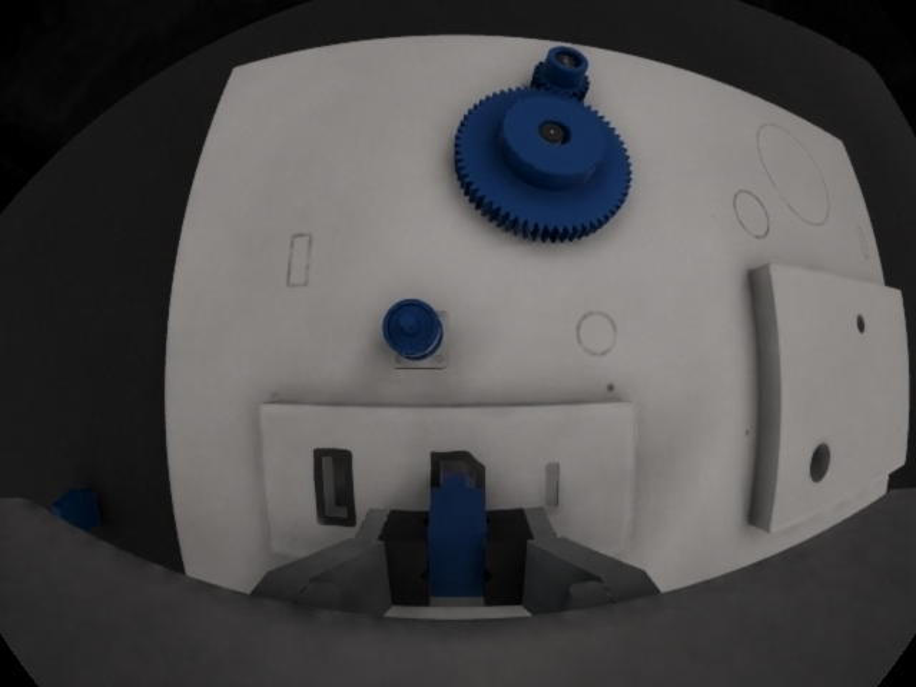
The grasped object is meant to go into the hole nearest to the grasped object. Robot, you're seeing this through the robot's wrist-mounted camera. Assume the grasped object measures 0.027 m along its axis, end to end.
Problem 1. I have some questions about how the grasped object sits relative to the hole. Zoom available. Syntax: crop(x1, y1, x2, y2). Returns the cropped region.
crop(370, 400, 550, 580)
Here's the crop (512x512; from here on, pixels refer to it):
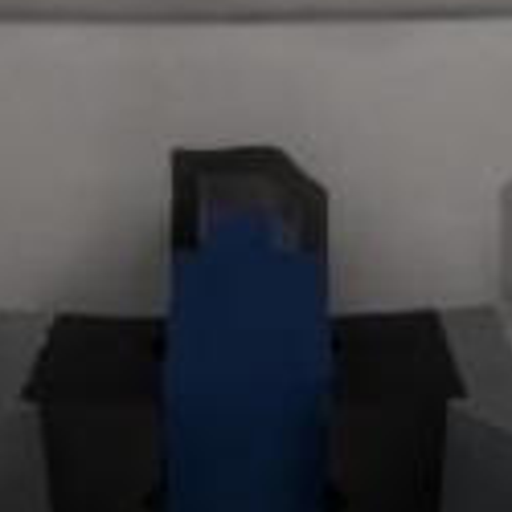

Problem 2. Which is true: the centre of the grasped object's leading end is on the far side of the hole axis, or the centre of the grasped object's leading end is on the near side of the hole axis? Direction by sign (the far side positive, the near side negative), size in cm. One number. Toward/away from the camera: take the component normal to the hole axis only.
0.01

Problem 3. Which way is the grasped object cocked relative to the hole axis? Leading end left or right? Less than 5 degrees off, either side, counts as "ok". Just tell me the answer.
ok

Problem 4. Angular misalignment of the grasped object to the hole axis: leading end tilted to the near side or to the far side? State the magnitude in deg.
Near side, 18.8 degrees

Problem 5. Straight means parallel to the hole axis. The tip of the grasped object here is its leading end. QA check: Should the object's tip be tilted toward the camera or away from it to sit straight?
The tip should be tilted 18.8° away from the camera.

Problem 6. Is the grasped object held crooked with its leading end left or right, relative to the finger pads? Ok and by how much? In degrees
Left, 0.2 degrees

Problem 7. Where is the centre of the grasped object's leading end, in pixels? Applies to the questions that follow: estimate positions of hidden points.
(247, 279)

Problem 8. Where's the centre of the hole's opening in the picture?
(249, 261)

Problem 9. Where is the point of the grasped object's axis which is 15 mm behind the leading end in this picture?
(247, 380)

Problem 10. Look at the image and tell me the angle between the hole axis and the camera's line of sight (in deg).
16.7 degrees

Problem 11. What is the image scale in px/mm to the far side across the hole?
9.2

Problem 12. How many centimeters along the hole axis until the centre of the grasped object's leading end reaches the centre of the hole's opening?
0.56 cm
